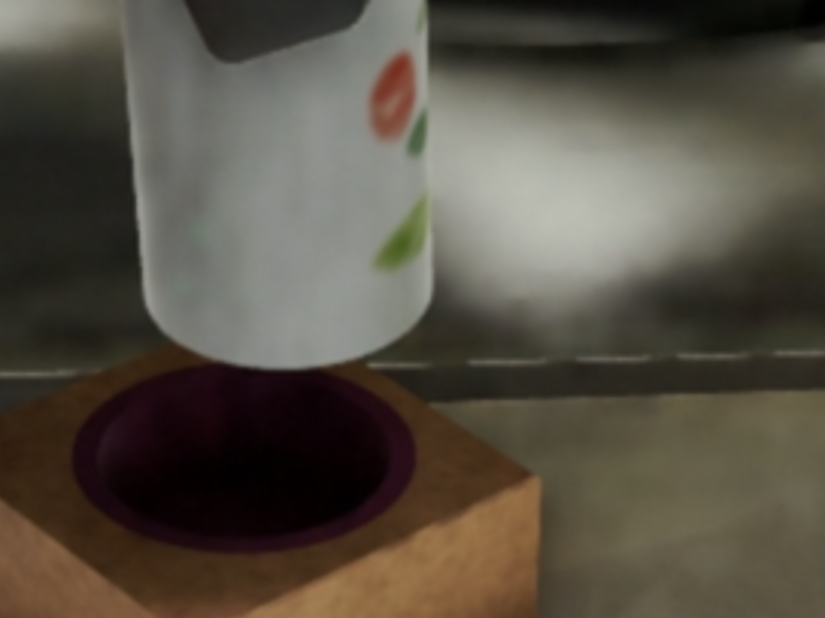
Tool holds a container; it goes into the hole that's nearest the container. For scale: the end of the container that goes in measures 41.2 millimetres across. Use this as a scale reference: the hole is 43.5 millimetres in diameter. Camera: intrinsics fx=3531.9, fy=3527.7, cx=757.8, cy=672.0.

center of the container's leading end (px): x=289, y=288
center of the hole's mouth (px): x=245, y=453
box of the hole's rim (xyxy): [98, 375, 390, 537]
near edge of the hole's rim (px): x=245, y=538
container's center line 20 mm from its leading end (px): x=282, y=170
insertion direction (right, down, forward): [-0.07, 0.79, 0.61]
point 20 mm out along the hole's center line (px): x=242, y=340
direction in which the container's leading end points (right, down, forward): [-0.04, 0.77, 0.64]
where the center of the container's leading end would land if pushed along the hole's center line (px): x=291, y=462
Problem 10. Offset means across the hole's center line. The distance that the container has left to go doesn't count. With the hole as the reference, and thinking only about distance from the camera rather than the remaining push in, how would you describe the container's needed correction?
Further from the camera
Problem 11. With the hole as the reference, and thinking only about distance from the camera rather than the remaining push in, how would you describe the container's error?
Closer to the camera than the target
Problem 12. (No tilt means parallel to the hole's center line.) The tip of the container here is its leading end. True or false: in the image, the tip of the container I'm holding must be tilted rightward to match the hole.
False
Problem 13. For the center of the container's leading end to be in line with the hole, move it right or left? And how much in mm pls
7 mm left
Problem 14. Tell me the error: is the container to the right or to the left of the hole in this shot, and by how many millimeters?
To the right, 7 millimeters
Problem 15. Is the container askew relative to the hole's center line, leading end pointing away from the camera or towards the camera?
away
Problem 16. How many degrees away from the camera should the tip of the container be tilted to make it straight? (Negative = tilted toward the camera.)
-2°
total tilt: 3 deg
